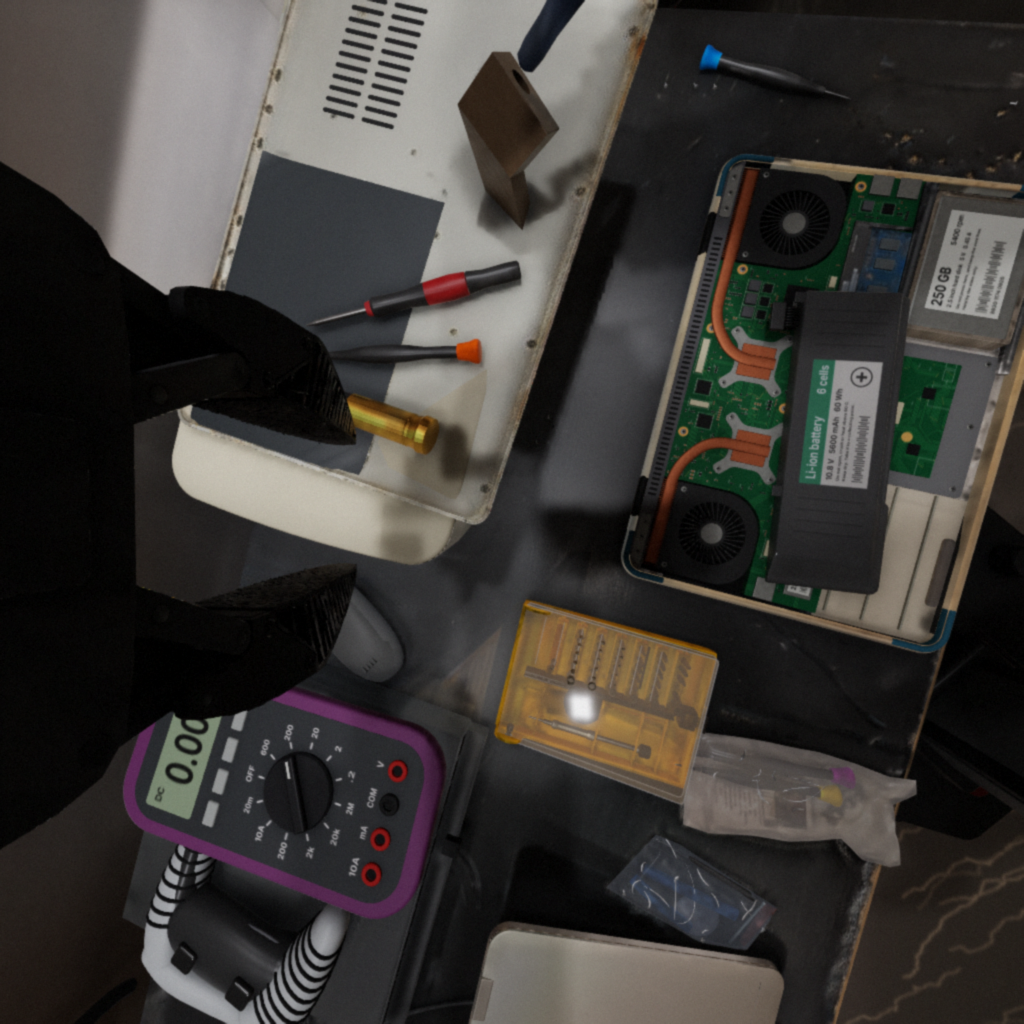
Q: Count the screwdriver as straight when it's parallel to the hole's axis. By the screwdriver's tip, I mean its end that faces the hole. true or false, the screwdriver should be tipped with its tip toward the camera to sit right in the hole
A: true
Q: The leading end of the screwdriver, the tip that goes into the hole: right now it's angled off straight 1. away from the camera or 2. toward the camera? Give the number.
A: 1
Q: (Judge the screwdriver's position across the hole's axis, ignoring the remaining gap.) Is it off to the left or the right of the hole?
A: left
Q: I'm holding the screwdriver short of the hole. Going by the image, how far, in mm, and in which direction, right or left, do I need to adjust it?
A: 3.2 mm, right
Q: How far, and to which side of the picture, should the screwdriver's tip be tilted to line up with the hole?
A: 4.0° to the left
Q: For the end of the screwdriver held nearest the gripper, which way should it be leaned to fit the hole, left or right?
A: right
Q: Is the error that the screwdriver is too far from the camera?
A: No
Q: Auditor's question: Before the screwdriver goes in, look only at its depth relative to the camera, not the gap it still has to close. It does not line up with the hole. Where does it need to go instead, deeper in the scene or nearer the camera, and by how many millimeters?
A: Deeper in the scene, 7.4 mm
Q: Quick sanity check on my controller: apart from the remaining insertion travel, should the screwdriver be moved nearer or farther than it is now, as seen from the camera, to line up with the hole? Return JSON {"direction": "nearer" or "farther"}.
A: {"direction": "farther"}
